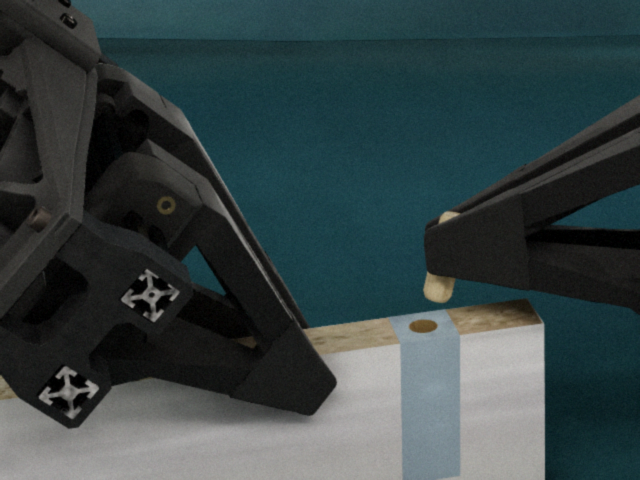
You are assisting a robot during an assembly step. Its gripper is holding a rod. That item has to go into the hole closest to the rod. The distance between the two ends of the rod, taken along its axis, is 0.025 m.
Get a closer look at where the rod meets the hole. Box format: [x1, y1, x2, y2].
[350, 200, 520, 370]
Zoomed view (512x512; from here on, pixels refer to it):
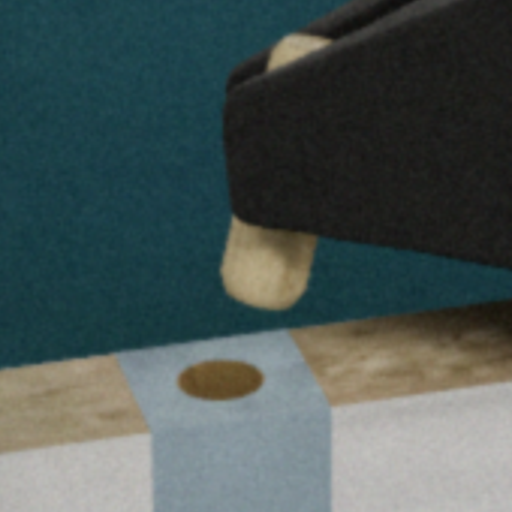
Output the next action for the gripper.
Swing the rod's tail end 15° left and 8° to the near side, pivoting on its bottom. Move the rod 4 mm left and 7 mm to the near side. Then push it straight in.
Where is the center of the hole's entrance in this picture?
(220, 380)
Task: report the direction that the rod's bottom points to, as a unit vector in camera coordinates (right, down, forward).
[-0.20, 0.93, 0.30]
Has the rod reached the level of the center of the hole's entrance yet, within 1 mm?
no
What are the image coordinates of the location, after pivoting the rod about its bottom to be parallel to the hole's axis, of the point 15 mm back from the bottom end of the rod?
(252, 150)
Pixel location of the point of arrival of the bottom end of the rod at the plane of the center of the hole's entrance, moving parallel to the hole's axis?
(261, 340)
